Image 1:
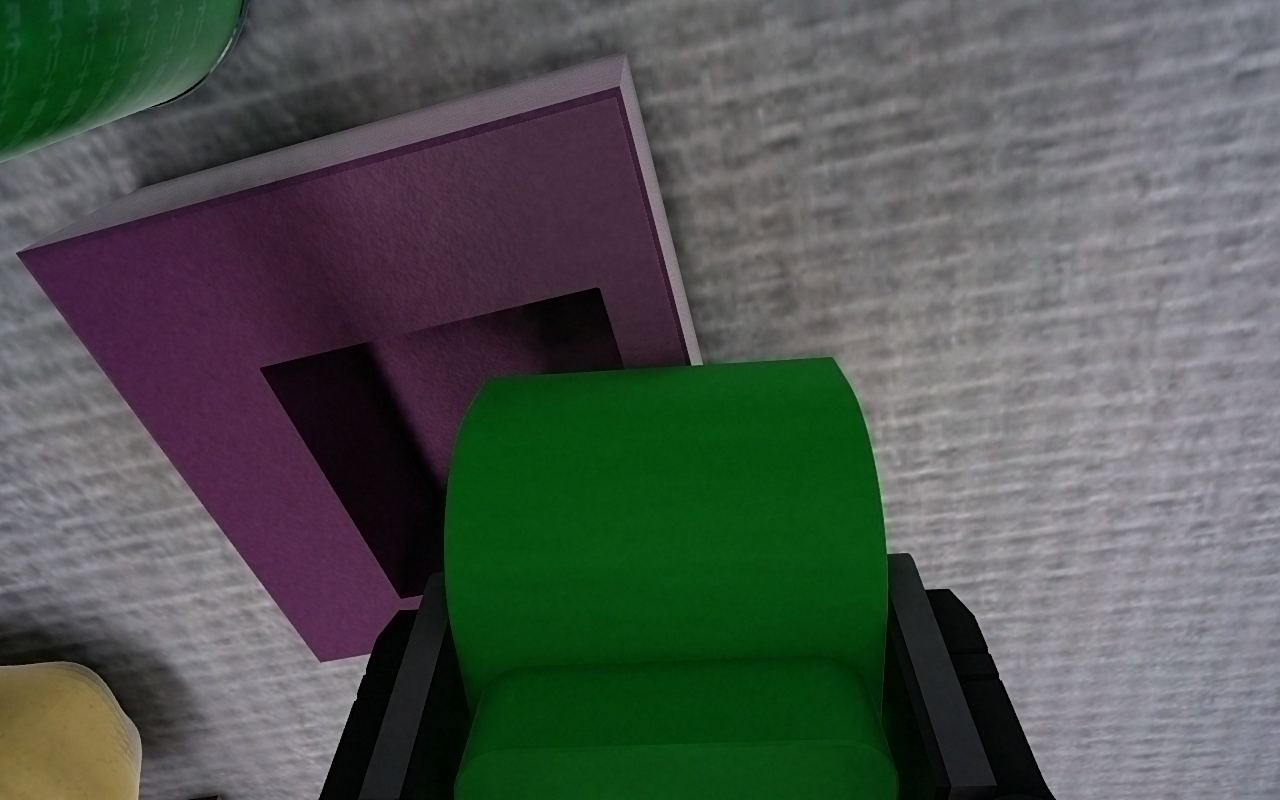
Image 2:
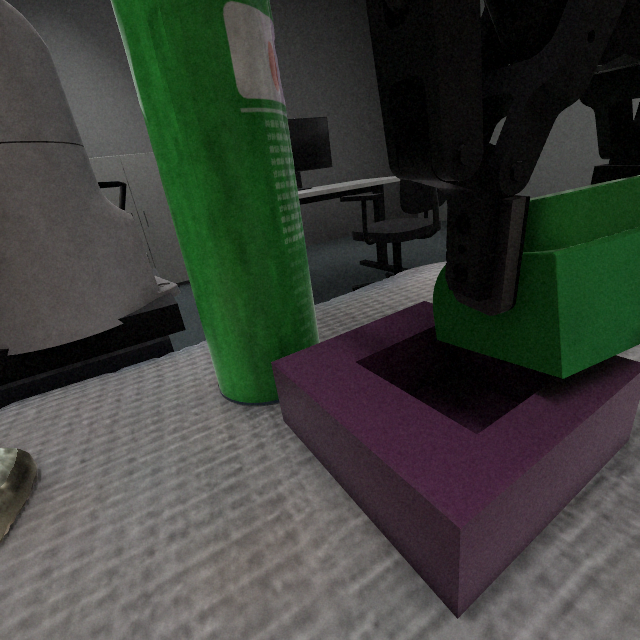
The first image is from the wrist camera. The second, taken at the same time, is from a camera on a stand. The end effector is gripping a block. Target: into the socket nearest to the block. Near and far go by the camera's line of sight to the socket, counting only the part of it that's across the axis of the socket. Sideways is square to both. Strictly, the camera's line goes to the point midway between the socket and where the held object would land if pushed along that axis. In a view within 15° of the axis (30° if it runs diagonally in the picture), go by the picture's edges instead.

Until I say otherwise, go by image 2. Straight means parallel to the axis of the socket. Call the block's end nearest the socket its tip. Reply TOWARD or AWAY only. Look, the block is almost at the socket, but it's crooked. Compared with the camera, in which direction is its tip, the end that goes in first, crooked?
TOWARD
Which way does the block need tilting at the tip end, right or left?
Left
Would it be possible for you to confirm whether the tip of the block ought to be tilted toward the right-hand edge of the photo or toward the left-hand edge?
It ought to be tilted toward the left-hand edge.
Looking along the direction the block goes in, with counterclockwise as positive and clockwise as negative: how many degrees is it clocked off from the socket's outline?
-10°
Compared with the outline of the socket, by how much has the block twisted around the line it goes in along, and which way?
Clockwise, 10°.
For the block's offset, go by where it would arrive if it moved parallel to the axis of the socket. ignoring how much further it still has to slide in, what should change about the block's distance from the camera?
make it closer
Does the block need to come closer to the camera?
Yes.
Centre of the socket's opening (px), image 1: (486, 464)
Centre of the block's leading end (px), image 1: (668, 512)
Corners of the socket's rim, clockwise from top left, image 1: (258, 368), (599, 286), (680, 547), (400, 599)
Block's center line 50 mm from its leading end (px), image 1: (668, 718)
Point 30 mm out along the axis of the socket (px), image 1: (451, 581)
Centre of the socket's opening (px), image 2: (460, 360)
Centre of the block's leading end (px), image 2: (544, 333)
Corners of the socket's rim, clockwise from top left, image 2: (355, 362), (451, 318), (582, 359), (477, 434)
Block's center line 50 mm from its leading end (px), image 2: (536, 206)
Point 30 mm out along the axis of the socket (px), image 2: (462, 290)
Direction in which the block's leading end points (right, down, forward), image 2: [0.21, 0.95, 0.23]
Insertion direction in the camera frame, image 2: [0.13, 0.91, 0.38]
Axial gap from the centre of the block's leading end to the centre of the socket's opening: 6 mm
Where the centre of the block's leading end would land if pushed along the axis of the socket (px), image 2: (542, 346)
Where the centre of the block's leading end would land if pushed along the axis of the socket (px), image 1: (667, 492)
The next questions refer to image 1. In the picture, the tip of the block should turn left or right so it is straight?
left
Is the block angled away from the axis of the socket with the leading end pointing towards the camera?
No
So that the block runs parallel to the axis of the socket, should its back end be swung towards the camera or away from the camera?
Away
